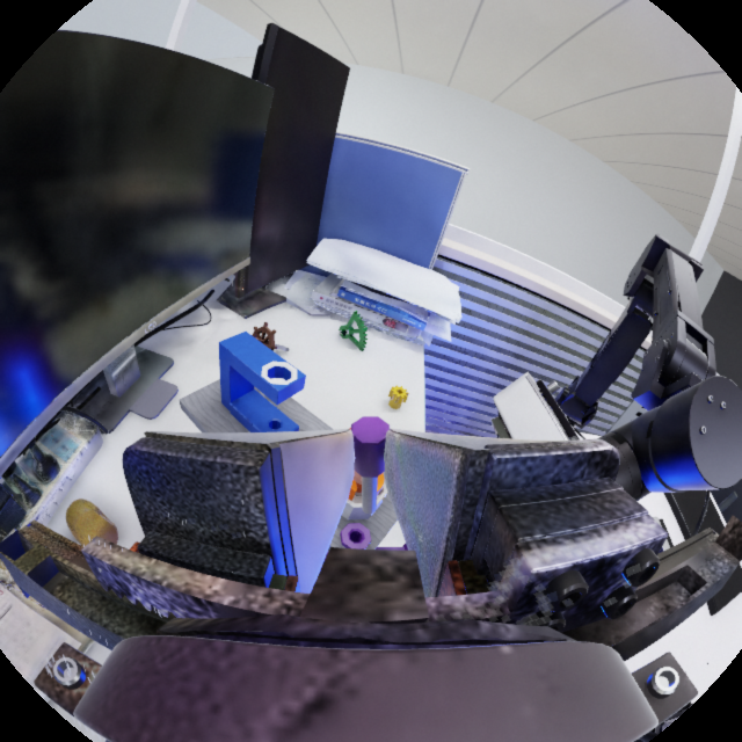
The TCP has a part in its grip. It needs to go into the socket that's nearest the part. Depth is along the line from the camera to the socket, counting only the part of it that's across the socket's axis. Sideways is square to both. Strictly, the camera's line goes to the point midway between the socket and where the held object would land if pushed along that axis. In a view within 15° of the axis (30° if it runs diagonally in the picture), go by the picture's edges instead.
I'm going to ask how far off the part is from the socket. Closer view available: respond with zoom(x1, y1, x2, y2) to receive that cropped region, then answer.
zoom(320, 450, 440, 570)
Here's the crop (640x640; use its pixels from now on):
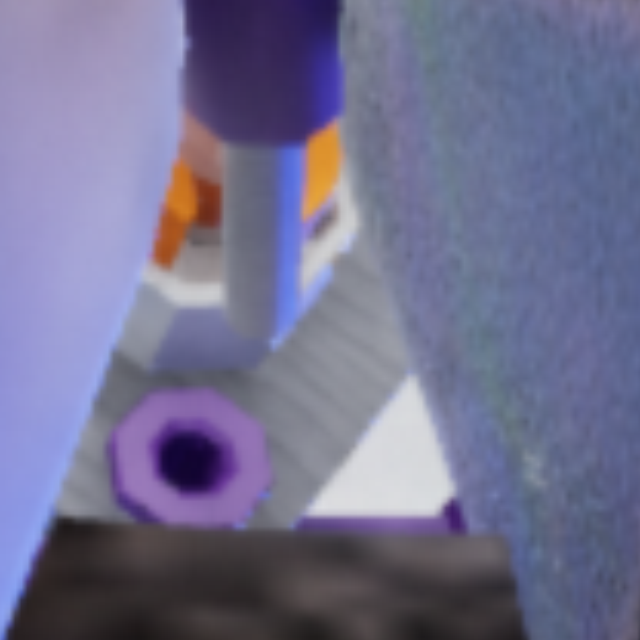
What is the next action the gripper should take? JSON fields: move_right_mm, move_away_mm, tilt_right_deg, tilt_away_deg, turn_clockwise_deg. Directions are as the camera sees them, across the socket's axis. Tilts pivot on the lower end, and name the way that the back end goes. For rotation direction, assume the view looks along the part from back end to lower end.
{"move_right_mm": 1.0, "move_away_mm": 2.2, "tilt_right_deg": 12, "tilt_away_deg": 7, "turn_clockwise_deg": 0}
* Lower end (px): [260, 324]
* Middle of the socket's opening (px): [193, 457]
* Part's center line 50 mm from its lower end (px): [265, 7]
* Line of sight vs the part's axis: 27.6 deg
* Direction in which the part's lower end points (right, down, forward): [-0.01, 0.80, 0.61]
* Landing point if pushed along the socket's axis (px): [177, 468]
